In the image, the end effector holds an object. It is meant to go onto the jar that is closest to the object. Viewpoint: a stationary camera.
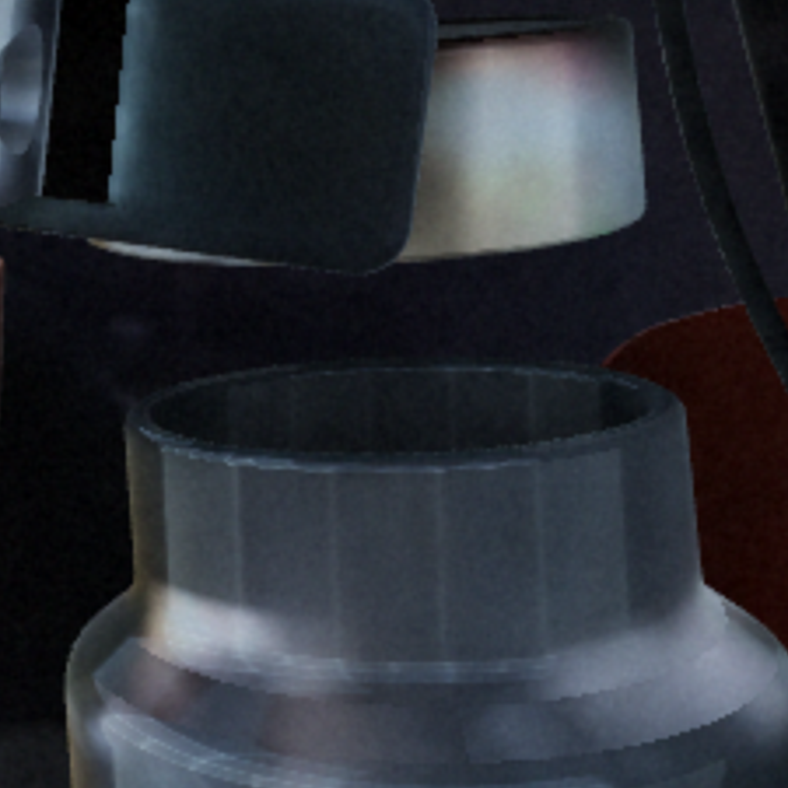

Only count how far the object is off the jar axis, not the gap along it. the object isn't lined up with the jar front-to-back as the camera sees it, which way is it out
back, away from the camera
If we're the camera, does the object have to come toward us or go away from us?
toward us
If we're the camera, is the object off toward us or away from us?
away from us
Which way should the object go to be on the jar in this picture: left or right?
right
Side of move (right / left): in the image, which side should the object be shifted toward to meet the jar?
Right
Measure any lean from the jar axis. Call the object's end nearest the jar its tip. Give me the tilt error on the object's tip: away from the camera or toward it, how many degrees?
Away from the camera, 5°
